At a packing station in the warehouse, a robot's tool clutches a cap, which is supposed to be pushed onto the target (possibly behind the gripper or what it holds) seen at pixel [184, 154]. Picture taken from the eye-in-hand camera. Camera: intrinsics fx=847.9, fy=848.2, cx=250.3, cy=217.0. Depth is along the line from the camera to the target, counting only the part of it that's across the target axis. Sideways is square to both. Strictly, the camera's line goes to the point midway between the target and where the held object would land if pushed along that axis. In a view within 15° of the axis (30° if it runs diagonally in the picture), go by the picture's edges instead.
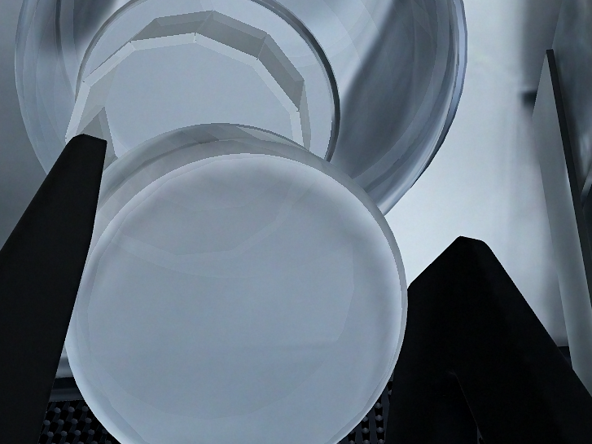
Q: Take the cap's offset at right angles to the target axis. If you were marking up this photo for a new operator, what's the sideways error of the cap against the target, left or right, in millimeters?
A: Right, 11.1 mm

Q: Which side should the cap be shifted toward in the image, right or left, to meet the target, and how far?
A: Left, 11.1 mm

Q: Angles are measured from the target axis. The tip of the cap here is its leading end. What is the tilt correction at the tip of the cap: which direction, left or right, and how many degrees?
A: Right, 11.8°

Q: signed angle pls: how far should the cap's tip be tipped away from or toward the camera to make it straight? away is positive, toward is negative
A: -21.5°

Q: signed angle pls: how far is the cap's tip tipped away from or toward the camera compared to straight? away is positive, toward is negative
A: +21.5°

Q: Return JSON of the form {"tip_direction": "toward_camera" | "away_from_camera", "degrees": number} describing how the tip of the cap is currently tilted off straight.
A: {"tip_direction": "away_from_camera", "degrees": 21.5}

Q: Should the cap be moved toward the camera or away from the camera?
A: toward the camera

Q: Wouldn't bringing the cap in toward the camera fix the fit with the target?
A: Yes
